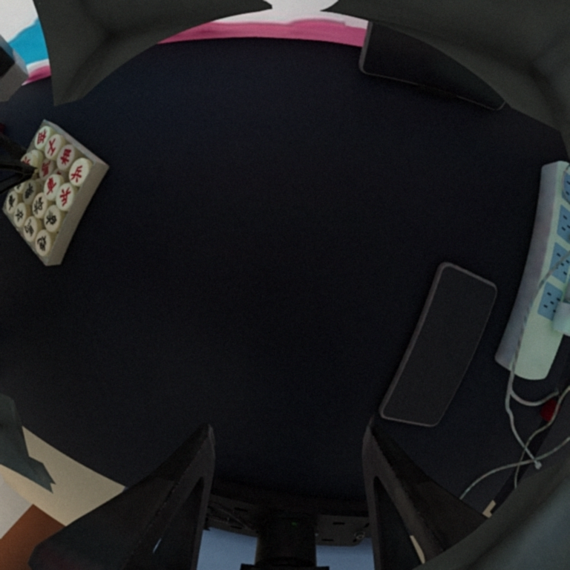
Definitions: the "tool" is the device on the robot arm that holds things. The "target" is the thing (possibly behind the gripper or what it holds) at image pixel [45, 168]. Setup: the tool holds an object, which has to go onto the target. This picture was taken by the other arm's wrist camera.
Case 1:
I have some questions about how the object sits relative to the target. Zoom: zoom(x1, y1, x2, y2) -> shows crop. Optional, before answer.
zoom(0, 110, 100, 210)
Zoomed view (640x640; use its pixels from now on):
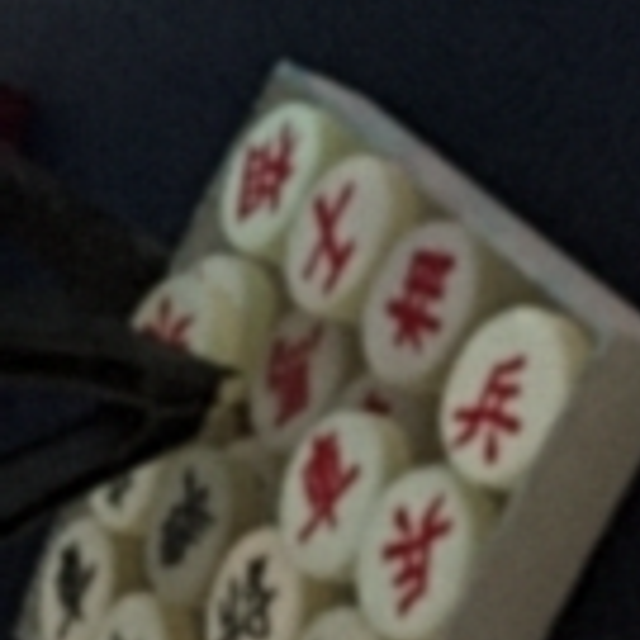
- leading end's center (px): (197, 364)
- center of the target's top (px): (293, 375)
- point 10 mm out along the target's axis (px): (252, 365)
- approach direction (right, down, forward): [0.03, -0.13, 0.99]
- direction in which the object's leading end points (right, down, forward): [0.02, -0.14, 0.99]
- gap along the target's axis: 20.8 mm
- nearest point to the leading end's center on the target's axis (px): (206, 353)
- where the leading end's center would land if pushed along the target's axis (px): (283, 386)

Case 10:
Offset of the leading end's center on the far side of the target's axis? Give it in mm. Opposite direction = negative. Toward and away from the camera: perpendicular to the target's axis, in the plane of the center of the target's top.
1.8

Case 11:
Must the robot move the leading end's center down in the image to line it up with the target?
no

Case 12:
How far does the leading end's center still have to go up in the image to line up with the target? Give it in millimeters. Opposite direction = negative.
2.1
